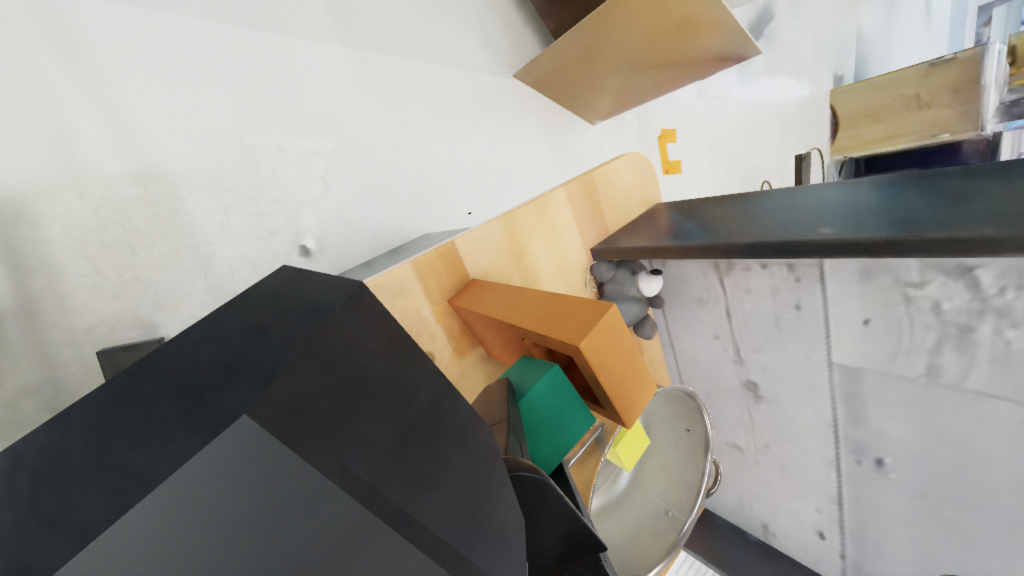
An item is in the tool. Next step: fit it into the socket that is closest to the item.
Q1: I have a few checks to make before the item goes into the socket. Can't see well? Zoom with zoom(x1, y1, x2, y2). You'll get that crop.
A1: zoom(480, 300, 630, 450)
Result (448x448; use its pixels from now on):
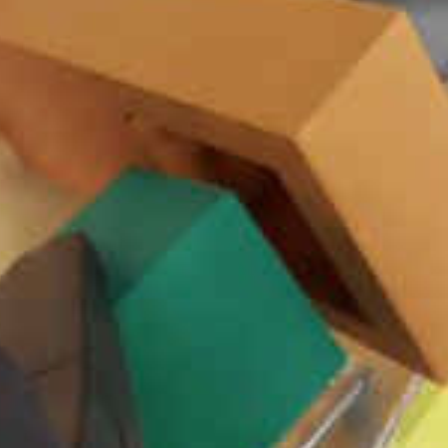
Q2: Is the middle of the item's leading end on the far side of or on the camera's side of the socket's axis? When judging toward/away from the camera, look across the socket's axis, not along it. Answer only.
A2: Far side
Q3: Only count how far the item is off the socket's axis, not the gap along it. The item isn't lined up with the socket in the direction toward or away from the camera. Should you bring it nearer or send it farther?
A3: Nearer
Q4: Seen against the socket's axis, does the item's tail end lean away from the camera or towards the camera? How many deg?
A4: Towards, 1 deg
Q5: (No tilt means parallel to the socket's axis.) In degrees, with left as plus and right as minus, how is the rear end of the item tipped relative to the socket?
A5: +4°
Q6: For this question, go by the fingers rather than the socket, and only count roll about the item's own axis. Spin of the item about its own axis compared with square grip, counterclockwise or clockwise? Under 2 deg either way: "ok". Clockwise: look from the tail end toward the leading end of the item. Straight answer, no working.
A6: Counterclockwise
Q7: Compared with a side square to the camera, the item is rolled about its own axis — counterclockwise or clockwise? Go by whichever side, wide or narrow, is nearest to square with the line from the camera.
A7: Clockwise
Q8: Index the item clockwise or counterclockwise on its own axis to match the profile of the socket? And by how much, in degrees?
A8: Clockwise, 13 deg
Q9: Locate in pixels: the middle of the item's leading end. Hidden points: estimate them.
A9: (233, 253)
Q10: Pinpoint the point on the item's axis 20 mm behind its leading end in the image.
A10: (131, 357)
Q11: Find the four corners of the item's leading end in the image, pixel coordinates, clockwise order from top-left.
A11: (129, 161), (232, 188), (352, 359), (233, 305)
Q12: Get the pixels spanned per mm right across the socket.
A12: 7.6
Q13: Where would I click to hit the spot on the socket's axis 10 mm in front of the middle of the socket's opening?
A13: (197, 271)
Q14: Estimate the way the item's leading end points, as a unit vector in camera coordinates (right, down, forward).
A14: [0.72, -0.59, 0.36]
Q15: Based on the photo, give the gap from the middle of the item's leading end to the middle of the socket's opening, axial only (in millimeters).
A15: 3.0 mm
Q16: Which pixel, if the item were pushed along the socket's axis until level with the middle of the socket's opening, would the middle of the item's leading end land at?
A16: (246, 237)
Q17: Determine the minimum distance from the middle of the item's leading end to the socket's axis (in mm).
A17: 7.0 mm
